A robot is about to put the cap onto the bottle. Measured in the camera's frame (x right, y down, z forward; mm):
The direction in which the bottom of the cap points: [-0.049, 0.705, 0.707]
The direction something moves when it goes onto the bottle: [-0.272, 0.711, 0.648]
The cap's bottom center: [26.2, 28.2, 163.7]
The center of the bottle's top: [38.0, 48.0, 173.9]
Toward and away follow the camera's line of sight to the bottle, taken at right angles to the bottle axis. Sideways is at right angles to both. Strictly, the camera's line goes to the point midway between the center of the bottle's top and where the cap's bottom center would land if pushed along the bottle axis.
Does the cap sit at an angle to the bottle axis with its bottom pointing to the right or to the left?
Right
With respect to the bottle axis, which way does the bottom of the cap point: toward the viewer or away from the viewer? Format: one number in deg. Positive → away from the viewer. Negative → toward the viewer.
10
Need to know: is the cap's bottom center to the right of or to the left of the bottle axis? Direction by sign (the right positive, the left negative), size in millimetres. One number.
-17
